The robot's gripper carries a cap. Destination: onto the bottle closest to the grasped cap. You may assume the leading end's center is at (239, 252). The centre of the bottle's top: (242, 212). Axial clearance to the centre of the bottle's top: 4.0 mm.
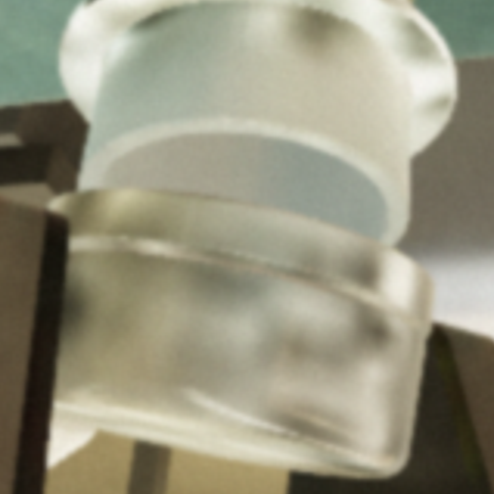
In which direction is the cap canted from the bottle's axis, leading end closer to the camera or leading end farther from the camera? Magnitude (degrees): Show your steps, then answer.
If it were straight, the cap would be seen about 65° from end-on
It's seen about 77° from end-on
Its rear end leans 77 - 65 = 12° farther from the camera, so its leading end points closer to the camera
Final answer: closer, 12 degrees

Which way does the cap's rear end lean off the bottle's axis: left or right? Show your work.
Leading end at (239, 252)
10 mm back along its center line: (209, 401)
If it were straight, that would be at (224, 396)
The difference has a component of 14.7 px left
At about 15.11 px/mm, that's 14.7 / 15.11 = 1.0 mm
Its rear end leans asin(1.0 / 10) = 6° that way, so its leading end points right
Final answer: left

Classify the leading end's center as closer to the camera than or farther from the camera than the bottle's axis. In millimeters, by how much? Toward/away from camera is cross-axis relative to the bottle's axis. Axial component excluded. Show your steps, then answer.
Leading end at (239, 252), bottle at (242, 212)
Gap along the axis ≈ 4.0 mm
Pushed straight on, it lands at (244, 201)
Its miss has a component of 11.2 px closer to the camera
Scale that way ≈ 6.31 px/mm
Offset = 11.2 / 6.31 = 1.8 mm
Final answer: closer, 1.8 mm

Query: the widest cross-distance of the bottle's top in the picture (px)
334 px

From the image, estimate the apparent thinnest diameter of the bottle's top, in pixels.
156 px
